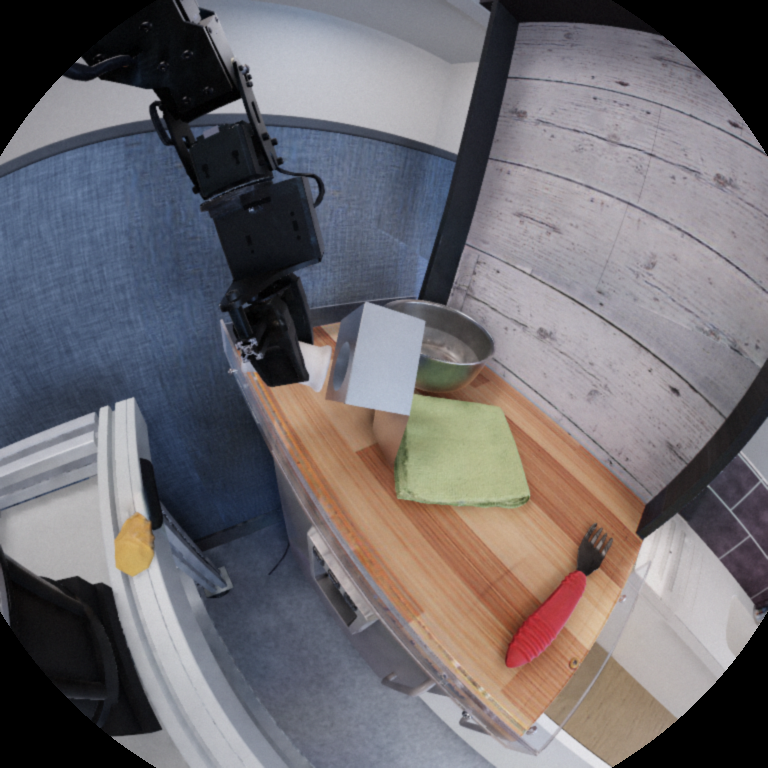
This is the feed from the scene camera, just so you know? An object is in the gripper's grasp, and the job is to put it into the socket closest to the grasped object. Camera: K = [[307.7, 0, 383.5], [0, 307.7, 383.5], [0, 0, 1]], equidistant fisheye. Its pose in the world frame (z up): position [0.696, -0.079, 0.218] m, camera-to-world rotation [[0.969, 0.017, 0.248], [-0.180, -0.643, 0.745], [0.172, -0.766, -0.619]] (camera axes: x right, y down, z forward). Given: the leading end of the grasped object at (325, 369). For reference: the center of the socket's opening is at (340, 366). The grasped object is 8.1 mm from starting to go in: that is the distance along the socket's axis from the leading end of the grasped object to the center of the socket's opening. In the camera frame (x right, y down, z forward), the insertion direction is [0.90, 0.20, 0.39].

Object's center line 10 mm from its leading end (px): (310, 365)
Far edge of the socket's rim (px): (335, 365)
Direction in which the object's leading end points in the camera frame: [0.92, 0.25, 0.31]
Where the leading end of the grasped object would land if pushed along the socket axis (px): (337, 372)

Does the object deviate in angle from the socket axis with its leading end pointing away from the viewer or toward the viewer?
Toward

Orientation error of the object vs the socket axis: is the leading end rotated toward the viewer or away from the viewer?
Toward

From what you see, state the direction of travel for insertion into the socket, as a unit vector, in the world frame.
[0.97, 0.00, -0.24]

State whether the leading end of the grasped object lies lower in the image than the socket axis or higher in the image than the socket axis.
Lower

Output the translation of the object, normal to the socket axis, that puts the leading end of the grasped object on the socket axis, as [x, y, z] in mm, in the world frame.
[1.5, -2.0, 6.3]

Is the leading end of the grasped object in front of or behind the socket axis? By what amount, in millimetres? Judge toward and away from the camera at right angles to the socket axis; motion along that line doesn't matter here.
Can't tell exactly from this view: somewhere between 1.0 mm in front and 10.0 mm behind. I'd look again from closer, or from another side.

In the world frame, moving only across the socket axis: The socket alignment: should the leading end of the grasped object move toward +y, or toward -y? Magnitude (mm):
-y, 2.0 mm
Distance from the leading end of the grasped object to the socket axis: 6.8 mm
